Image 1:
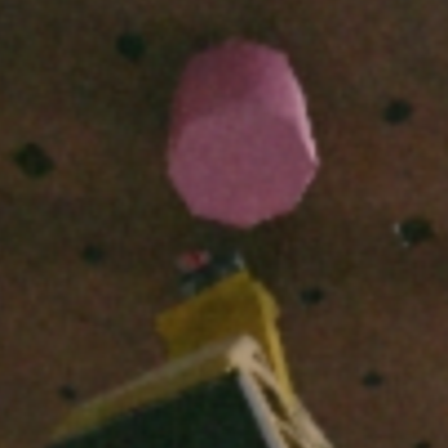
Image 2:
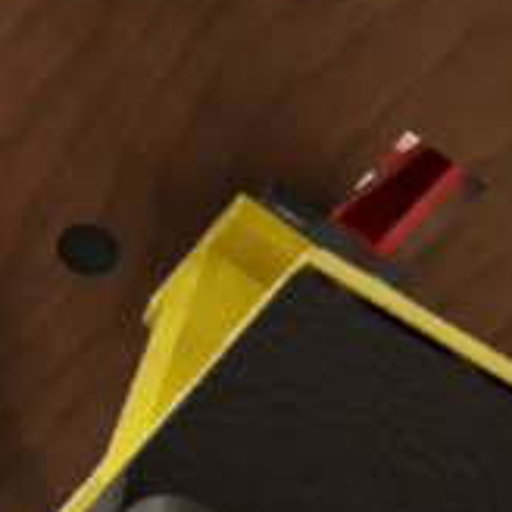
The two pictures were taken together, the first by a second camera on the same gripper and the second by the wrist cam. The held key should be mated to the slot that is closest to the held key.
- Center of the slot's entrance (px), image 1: (205, 275)
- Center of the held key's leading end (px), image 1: (210, 267)
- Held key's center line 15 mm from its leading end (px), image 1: (216, 311)
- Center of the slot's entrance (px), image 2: (386, 222)
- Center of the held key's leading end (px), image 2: (329, 241)
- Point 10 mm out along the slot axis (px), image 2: (383, 287)
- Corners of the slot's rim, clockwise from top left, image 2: (409, 131), (486, 182), (364, 306), (289, 259)
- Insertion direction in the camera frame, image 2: [0.08, -0.66, 0.75]
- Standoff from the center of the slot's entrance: 2.2 mm
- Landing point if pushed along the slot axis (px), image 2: (330, 227)
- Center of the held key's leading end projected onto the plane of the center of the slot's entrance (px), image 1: (210, 261)
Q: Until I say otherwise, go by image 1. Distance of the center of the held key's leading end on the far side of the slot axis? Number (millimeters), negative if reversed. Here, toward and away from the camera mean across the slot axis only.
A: -5.1
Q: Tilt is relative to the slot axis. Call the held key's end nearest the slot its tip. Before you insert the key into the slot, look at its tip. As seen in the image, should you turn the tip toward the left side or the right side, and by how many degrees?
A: The right side, 7 degrees
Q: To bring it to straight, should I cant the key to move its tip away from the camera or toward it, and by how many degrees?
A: Tip toward the camera, 3°
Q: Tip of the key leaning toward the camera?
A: No
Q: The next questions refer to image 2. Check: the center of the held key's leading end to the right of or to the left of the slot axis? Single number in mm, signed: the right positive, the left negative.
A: -5.1
